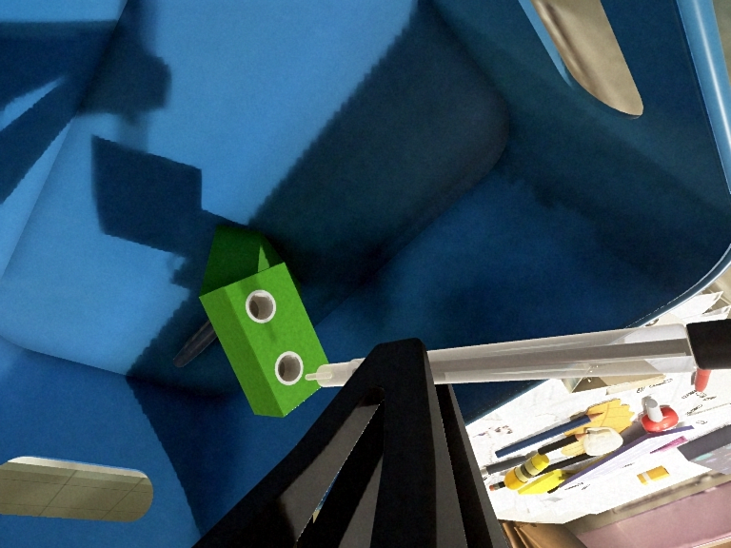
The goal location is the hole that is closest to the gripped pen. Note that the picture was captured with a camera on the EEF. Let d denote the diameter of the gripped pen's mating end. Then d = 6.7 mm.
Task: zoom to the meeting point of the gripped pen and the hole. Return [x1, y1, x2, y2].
[230, 340, 360, 470]
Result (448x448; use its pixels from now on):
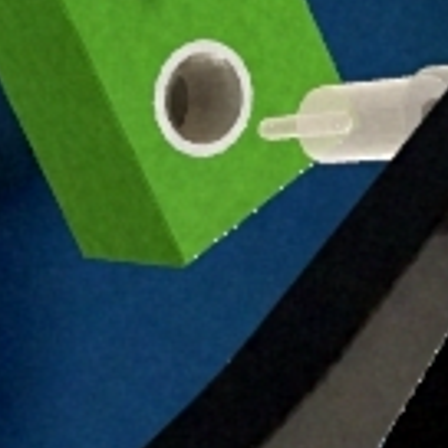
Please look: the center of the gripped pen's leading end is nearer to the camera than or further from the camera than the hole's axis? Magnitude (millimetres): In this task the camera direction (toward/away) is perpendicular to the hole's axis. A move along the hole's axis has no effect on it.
Further, 1.5 mm
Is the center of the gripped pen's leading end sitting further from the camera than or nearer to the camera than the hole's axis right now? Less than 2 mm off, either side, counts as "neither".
neither
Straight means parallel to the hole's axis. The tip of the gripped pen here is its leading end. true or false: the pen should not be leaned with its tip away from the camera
false
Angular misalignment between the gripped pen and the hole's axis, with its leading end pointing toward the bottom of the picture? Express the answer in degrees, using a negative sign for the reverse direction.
1.6
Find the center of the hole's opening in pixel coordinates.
x=204, y=97
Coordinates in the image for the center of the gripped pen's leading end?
x=262, y=129
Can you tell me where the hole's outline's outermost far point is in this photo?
x=243, y=96
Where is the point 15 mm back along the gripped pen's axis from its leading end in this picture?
x=371, y=120
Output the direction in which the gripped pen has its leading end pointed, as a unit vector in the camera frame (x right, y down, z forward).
[-0.75, 0.23, 0.62]
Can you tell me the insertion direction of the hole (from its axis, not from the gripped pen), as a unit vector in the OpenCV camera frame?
[-0.70, 0.21, 0.68]
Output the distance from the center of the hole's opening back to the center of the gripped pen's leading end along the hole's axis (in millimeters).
7.6 mm
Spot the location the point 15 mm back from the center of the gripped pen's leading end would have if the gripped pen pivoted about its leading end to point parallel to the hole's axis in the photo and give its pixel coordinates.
x=362, y=125
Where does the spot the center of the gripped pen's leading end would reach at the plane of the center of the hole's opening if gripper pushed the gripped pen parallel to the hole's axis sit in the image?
x=217, y=130
